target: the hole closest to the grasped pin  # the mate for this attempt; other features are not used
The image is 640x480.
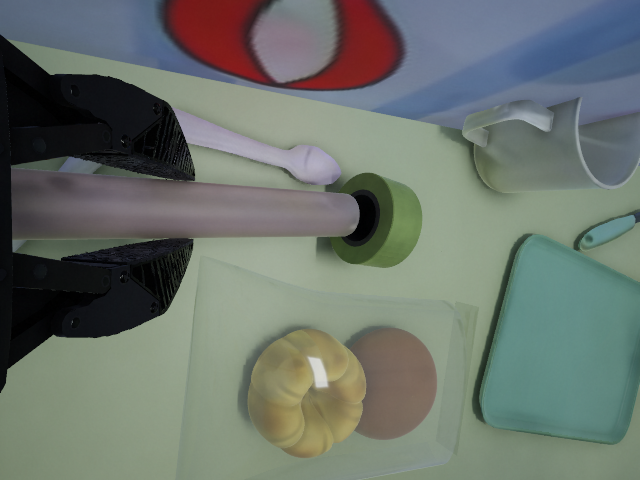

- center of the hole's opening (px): (357, 217)

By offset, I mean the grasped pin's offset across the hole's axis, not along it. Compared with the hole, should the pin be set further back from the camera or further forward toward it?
Further back
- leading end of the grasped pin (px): (346, 215)
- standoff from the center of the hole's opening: 14 mm
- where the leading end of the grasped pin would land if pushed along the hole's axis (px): (360, 218)
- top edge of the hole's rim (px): (363, 194)
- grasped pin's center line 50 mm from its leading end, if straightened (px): (287, 201)
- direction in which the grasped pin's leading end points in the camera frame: [0.81, -0.01, 0.59]
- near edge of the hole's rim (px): (374, 222)
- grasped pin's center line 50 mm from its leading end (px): (285, 213)
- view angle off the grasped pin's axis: 50 degrees

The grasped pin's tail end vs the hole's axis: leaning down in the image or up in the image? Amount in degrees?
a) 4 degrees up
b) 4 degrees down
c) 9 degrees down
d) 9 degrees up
c
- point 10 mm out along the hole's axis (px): (347, 215)
